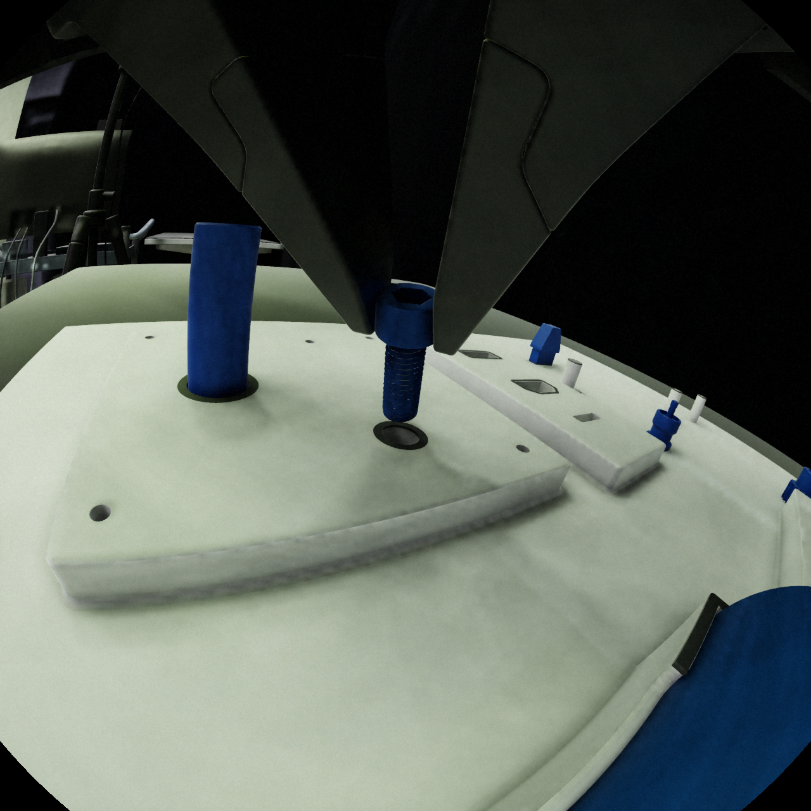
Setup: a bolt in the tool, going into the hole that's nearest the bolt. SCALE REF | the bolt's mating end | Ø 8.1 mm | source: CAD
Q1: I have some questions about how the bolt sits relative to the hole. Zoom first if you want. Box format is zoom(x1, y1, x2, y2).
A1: zoom(340, 280, 560, 500)
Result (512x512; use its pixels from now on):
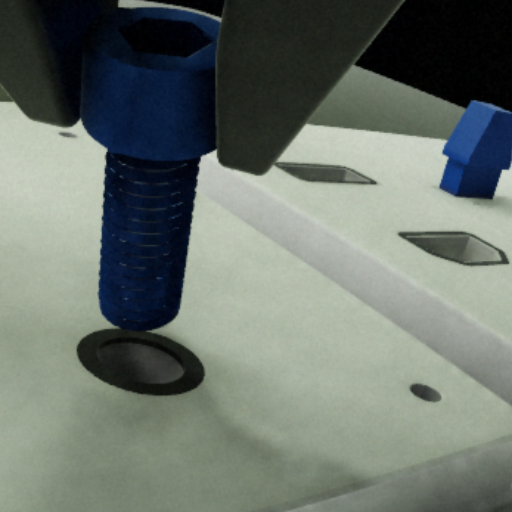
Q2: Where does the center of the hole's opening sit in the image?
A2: (141, 359)
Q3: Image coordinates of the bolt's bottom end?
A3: (139, 303)
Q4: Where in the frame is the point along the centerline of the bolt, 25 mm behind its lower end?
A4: (161, 72)
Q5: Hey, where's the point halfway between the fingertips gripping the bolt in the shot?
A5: (156, 122)
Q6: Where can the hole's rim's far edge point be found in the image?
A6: (145, 339)
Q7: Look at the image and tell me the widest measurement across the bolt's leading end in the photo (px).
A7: 83 px
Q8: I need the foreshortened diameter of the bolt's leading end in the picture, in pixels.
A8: 55 px
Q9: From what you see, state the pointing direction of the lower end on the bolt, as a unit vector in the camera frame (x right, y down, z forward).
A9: [-0.08, 0.75, 0.66]
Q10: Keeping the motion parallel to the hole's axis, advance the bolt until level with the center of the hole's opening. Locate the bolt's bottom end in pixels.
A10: (129, 345)
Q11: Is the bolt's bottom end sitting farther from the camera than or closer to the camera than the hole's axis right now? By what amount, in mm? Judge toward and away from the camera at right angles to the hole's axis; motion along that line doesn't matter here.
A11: farther, 2 mm
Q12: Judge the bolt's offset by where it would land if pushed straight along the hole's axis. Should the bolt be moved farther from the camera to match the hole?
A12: No
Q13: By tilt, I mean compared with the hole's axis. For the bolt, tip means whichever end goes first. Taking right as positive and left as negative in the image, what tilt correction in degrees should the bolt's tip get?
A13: -5.1°
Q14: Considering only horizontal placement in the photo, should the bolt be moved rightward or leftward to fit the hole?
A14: It should be moved rightward.
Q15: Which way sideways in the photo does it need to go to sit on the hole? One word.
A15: right
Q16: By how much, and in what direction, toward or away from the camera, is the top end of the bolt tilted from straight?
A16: 17.6° toward the camera
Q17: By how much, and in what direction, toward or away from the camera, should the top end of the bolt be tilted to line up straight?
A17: 17.6° away from the camera
